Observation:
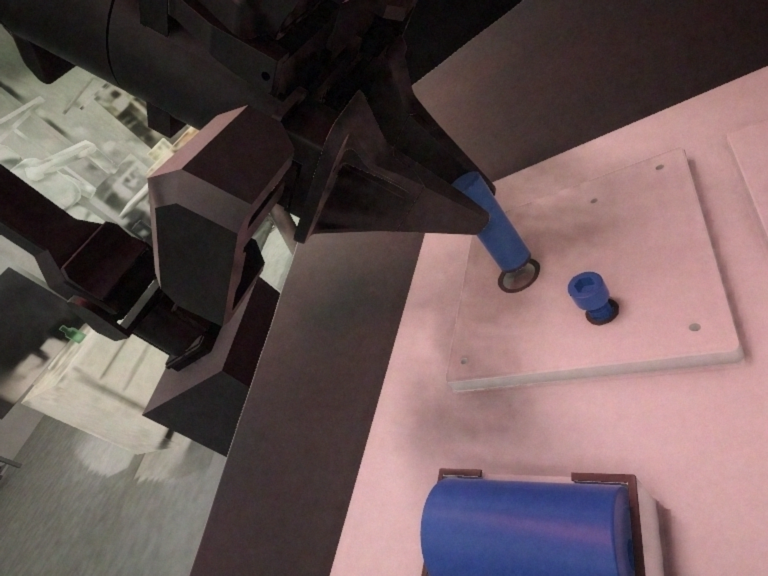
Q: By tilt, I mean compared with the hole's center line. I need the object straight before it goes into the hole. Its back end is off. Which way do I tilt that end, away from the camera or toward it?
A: Toward the camera.

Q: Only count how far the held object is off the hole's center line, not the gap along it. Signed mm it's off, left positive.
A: -3.0 mm
